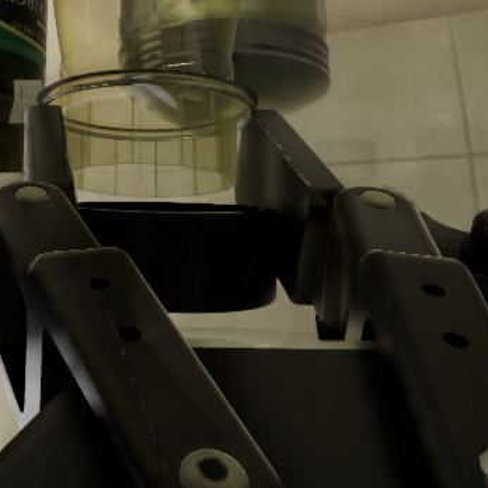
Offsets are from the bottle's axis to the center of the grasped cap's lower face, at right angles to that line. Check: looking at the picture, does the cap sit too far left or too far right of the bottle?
Too far right
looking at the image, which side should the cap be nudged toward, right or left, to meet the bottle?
left
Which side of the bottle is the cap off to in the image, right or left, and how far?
Right, 3.2 mm
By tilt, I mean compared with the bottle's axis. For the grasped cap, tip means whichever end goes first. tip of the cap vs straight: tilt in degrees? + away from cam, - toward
-12.3°
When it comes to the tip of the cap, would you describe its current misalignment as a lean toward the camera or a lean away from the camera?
Toward
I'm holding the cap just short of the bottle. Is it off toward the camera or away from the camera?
It's off toward the camera.
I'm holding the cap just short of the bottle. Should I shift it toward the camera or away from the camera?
I should shift it away from the camera.
